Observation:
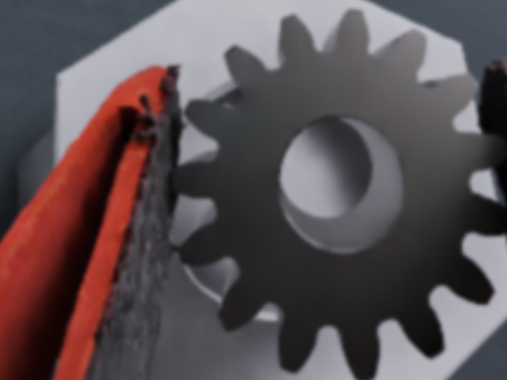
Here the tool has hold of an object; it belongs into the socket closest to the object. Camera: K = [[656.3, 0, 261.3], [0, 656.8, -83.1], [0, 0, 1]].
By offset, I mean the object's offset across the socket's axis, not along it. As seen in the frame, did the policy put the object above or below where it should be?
Above
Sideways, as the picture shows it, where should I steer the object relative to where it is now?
Further left
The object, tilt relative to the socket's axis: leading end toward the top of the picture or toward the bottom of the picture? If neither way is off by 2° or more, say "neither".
Up
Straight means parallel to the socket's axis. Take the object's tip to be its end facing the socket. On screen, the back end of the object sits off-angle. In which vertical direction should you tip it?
Up
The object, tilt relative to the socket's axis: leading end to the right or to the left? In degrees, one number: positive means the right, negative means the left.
6
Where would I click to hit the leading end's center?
(324, 165)
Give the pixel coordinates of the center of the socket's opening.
(280, 185)
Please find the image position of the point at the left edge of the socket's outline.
(161, 185)
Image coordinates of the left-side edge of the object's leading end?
(191, 163)
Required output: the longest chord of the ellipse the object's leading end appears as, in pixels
285 px
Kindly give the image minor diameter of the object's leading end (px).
264 px
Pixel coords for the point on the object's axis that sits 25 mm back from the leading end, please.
(341, 181)
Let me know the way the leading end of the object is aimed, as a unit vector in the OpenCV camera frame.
[0.01, 0.28, 0.96]
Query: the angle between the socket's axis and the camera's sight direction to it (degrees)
8°
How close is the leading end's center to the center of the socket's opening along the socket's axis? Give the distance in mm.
Unclear when looking along the axis: roughly 15 to 30 mm. A look from the side would settle it.
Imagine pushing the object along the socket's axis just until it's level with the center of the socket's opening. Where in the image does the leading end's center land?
(300, 176)
